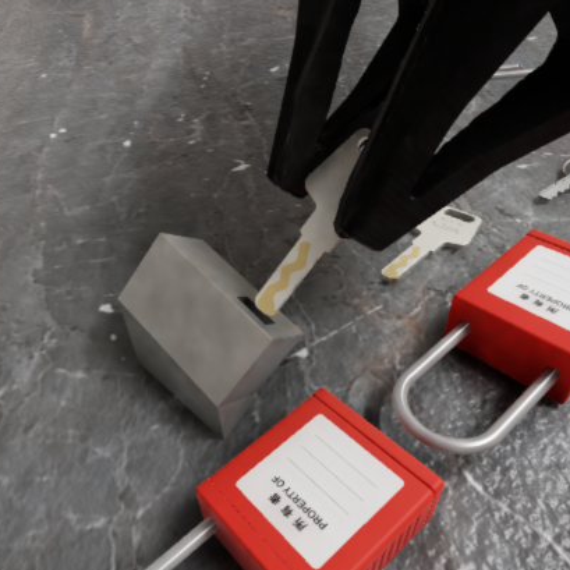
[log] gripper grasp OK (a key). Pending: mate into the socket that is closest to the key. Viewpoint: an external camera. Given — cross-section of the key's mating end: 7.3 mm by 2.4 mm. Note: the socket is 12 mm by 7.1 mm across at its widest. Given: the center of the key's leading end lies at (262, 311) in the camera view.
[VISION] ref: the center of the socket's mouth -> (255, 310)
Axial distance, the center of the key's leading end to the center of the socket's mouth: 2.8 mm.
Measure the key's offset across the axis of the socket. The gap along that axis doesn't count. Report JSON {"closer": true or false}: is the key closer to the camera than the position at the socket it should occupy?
{"closer": true}
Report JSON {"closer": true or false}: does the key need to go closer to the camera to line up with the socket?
{"closer": false}
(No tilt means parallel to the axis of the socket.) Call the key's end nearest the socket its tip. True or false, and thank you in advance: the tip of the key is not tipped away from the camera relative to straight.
True
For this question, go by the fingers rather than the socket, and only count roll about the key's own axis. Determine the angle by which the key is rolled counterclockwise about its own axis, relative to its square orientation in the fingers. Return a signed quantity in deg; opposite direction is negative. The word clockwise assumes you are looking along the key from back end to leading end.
18.8
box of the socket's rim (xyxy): [235, 296, 276, 324]
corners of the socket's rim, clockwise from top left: (235, 296), (247, 296), (276, 323), (265, 324)
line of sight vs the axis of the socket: 72.7°
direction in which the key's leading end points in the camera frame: [-0.57, 0.78, 0.25]
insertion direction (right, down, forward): [-0.55, 0.76, 0.36]
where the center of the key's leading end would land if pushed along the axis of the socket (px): (256, 319)
